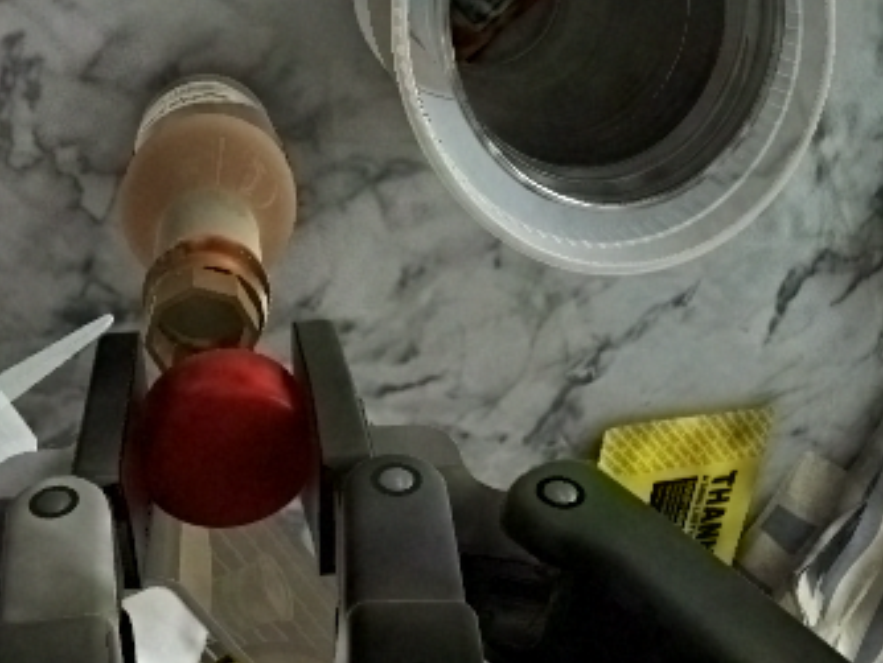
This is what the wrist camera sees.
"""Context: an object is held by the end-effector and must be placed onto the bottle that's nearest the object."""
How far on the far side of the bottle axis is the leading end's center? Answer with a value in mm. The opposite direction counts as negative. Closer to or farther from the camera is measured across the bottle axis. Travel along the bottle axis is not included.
0
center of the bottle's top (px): [200, 339]
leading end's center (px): [221, 418]
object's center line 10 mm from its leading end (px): [221, 454]
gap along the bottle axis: 27 mm
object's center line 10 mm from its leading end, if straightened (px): [222, 455]
